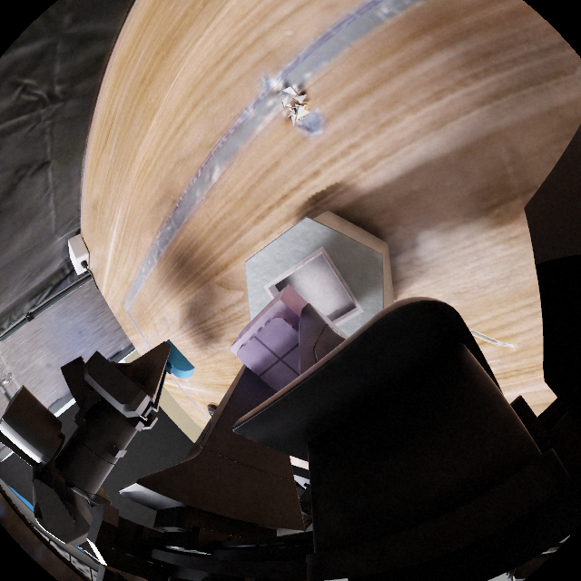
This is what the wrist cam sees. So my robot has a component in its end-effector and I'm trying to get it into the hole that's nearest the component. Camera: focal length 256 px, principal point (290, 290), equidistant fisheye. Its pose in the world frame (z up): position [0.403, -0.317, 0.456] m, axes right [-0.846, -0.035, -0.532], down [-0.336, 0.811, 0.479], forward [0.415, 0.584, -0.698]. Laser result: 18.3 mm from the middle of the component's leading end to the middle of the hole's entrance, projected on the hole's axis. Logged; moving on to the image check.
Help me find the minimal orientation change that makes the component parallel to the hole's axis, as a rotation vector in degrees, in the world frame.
[5, 9, 5]

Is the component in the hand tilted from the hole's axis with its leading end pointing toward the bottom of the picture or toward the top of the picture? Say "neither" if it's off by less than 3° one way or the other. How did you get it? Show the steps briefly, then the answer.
Leading end at (289, 331)
20 mm back along its center line: (282, 354)
If it were straight, that would be at (274, 346)
The difference has a component of 6.6 px toward the bottom of the picture
At about 2.37 px/mm, that's 6.6 / 2.37 = 2.8 mm
Its tail end leans asin(2.8 / 20) = 8° that way, so its leading end points toward the top of the picture
=> up

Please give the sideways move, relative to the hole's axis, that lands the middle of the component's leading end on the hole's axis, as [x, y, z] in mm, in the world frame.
[-2.8, -11.5, -6.0]

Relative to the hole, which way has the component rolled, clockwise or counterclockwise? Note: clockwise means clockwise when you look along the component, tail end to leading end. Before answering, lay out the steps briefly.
Across its leading end, its midline runs from (264, 307) to (314, 352)
Matched to the hole, that would run from (269, 303) to (309, 356)
So it's rolled about 11° counterclockwise
=> counterclockwise

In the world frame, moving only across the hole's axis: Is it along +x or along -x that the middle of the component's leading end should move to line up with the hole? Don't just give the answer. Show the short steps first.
Move right ≈ 6.2 mm, along [-0.94, -0.16, -0.29]
Move toward the bottom of the picture ≈ -11.8 mm, along [-0.26, 0.90, 0.35]
x: 6.2 × -0.94 + -11.8 × -0.26 = -2.8 mm
=> -x

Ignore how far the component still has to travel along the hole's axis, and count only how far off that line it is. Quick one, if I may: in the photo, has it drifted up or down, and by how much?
Down, 11.8 mm

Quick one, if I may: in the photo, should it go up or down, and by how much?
Up, 11.8 mm

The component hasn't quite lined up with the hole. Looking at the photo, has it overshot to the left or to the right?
It has overshot to the left.

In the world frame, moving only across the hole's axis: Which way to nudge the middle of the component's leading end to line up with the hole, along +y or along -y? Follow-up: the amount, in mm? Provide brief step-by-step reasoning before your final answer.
Move right ≈ 6.2 mm, along [-0.94, -0.16, -0.29]
Move toward the bottom of the picture ≈ -11.8 mm, along [-0.26, 0.90, 0.35]
y: 6.2 × -0.16 + -11.8 × 0.9 = -11.6 mm
=> -y, 11.6 mm

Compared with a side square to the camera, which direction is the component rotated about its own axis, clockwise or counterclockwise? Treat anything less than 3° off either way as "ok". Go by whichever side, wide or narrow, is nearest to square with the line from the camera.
clockwise

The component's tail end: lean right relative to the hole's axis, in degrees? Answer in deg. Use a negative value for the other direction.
8

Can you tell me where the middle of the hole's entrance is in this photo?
(311, 298)

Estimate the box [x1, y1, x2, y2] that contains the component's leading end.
[243, 283, 339, 370]

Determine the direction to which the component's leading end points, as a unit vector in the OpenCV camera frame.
[0.14, -0.30, 0.94]

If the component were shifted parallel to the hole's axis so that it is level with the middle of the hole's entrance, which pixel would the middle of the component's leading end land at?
(299, 320)

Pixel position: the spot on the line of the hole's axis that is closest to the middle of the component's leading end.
(303, 306)
